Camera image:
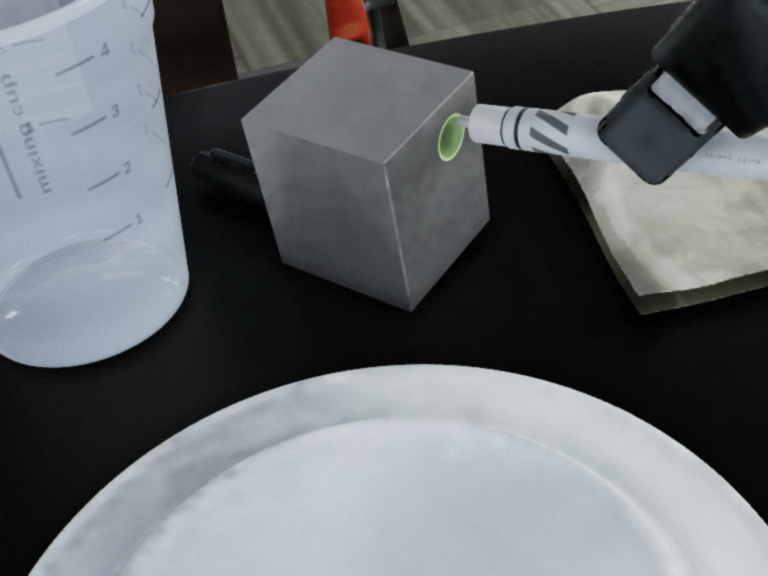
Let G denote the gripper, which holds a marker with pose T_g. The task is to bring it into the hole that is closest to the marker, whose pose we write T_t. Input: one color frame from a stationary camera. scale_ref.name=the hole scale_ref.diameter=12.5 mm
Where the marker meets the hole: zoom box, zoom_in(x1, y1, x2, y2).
zoom_in(420, 10, 600, 190)
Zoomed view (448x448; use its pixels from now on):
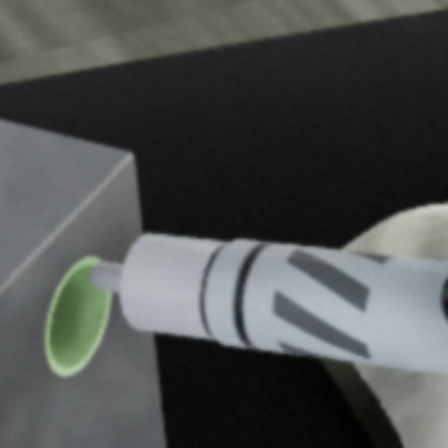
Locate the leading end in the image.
(91, 275)
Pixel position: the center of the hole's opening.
(78, 316)
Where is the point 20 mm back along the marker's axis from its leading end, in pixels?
(242, 293)
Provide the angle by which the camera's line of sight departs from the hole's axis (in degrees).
61
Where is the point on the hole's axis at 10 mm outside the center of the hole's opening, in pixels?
(151, 337)
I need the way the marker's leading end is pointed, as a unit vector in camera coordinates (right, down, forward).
[-0.81, -0.19, 0.56]
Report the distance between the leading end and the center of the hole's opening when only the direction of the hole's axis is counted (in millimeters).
2.1
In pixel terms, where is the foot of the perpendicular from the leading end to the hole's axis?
(94, 321)
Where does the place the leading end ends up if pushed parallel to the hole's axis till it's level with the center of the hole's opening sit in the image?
(76, 270)
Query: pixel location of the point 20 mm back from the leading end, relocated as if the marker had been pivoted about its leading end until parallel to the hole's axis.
(242, 317)
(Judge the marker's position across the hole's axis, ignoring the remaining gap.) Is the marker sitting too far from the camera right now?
No
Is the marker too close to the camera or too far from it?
Too close
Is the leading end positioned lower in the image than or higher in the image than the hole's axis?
higher
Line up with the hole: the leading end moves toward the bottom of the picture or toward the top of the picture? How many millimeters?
5.0 mm down
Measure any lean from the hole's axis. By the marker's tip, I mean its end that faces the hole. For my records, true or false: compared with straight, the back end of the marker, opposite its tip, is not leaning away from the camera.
True
